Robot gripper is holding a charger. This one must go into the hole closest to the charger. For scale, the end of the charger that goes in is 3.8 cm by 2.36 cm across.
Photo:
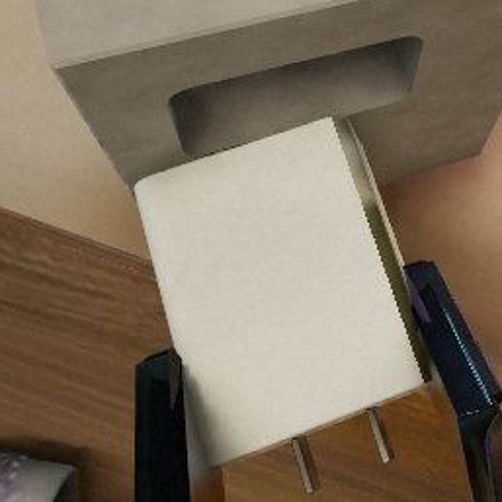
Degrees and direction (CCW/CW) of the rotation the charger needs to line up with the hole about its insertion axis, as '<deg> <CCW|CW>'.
12 CW
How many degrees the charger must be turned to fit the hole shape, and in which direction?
12° clockwise
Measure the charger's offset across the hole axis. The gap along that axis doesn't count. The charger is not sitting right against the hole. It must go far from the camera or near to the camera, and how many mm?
Near to the camera, by 21.3 mm.
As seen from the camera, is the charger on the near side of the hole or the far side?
far
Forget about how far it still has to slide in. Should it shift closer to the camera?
Yes
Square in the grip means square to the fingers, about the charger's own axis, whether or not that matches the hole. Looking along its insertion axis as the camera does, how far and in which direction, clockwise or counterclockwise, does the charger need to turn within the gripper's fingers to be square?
It needs to turn 9° clockwise in the fingers.
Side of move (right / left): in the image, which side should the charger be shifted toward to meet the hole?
Right
